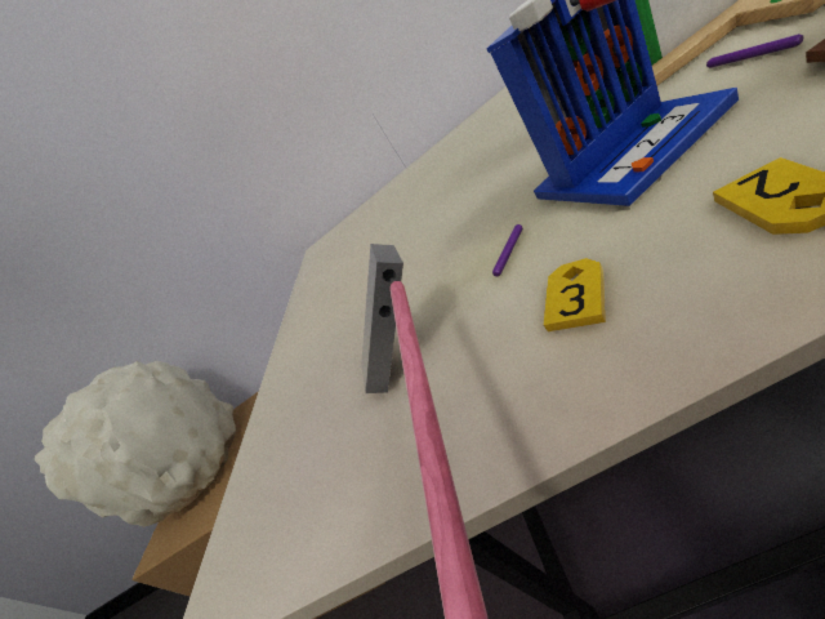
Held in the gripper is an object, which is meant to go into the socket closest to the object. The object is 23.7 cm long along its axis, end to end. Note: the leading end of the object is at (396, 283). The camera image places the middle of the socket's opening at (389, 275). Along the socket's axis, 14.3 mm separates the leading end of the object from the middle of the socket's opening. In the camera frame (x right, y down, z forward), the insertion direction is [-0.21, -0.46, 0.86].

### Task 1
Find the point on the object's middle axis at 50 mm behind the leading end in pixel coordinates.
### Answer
(404, 320)

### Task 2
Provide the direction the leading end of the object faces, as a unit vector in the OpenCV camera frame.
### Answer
[-0.13, -0.48, 0.87]

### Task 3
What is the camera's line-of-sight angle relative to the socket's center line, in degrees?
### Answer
24 degrees

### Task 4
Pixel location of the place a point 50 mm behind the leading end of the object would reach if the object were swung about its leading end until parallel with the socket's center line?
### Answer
(411, 318)

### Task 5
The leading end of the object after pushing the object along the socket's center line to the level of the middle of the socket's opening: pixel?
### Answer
(392, 275)

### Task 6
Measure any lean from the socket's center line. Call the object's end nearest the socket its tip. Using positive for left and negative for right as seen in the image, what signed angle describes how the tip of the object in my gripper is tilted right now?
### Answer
-5°

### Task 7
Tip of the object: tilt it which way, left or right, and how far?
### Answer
5° to the left

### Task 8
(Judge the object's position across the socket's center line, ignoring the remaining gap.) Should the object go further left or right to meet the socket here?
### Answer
left

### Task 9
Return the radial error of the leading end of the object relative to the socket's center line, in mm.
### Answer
2.7 mm
